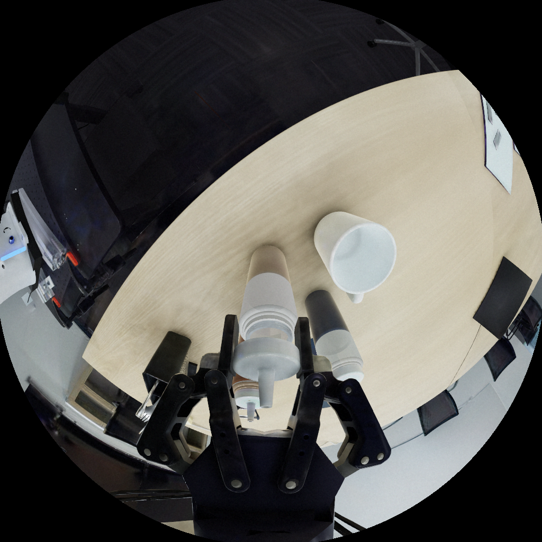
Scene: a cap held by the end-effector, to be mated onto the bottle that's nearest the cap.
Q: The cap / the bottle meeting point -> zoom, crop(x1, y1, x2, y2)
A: crop(190, 250, 370, 430)
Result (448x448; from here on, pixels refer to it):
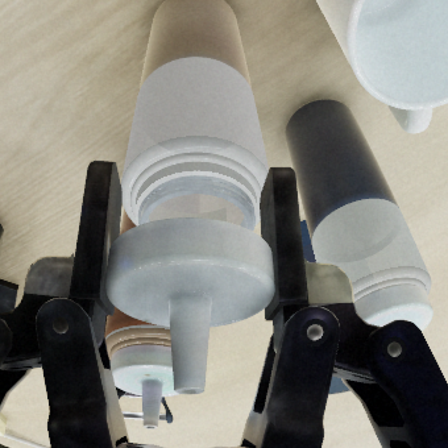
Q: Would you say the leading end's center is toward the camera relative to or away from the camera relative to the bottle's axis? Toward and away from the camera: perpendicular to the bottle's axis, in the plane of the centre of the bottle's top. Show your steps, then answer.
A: Leading end at [190, 261], bottle at [196, 230]
Gap along the axis ≈ 21.6 mm
Pushed straight on, it lands at [190, 201]
Its miss has a component of 28.8 px toward the camera
Scale that way ≈ 2.36 px/mm
Offset = 28.8 / 2.36 = 12.2 mm
So: toward
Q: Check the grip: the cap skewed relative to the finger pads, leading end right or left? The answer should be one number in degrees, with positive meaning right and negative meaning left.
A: 0
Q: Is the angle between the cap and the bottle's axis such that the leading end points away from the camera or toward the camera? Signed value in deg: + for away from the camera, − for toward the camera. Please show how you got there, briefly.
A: Leading end at [190, 261]
30 mm back along its center line: [189, 377]
If it were straight, that would be at [190, 370]
The difference has a component of 8.5 px away from the camera
At about 1.86 px/mm, that's 8.5 / 1.86 = 4.6 mm
Its back end leans asin(4.6 / 30) = 9° that way, so its leading end points toward the camera
So: -9
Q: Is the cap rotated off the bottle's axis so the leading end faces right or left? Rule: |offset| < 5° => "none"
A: none
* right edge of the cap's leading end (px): [271, 260]
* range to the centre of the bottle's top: 14.3 cm
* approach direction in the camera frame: [-0.02, -0.44, 0.90]
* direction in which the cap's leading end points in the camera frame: [-0.01, -0.58, 0.82]
